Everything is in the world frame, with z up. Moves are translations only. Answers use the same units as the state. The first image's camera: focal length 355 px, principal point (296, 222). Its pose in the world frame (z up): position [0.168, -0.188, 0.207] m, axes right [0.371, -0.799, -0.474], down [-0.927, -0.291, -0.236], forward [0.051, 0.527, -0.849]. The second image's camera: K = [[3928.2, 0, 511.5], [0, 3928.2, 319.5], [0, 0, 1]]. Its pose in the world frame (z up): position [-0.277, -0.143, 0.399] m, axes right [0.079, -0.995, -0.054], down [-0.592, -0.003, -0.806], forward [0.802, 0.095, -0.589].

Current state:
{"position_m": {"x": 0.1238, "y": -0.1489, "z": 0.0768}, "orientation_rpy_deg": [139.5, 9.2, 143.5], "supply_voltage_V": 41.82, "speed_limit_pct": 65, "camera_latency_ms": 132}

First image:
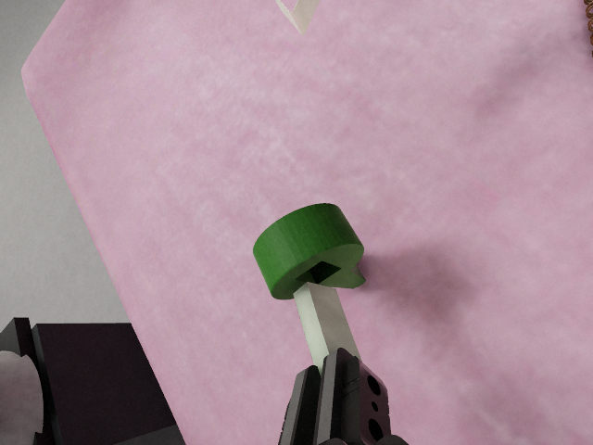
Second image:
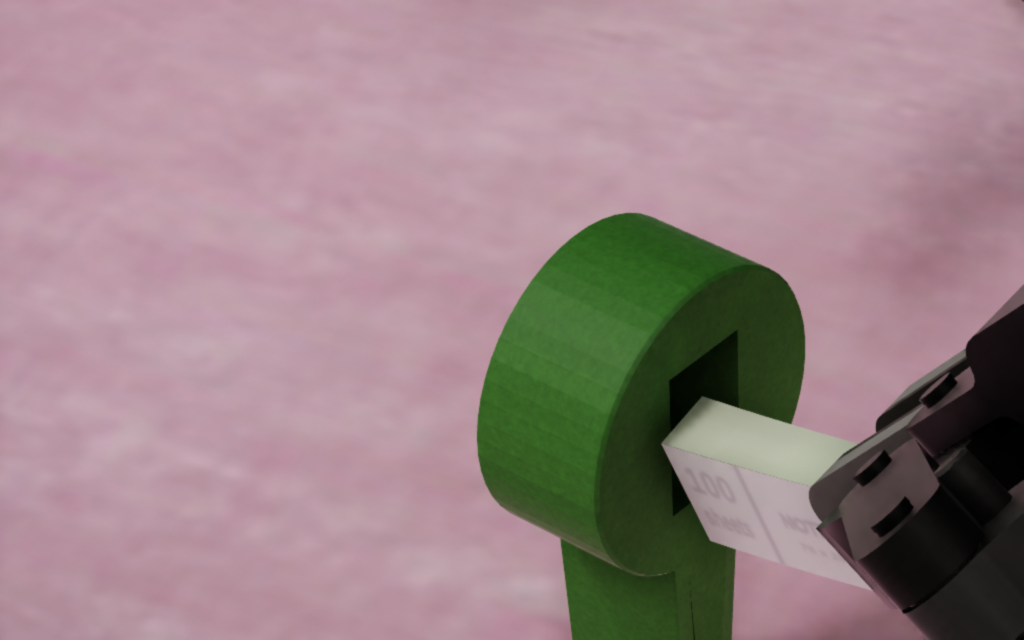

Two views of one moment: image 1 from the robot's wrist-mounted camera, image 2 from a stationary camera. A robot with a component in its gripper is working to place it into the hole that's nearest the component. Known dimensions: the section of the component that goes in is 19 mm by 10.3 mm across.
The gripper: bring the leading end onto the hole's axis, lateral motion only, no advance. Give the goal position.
{"x": 0.1289, "y": -0.1526, "z": 0.0785}
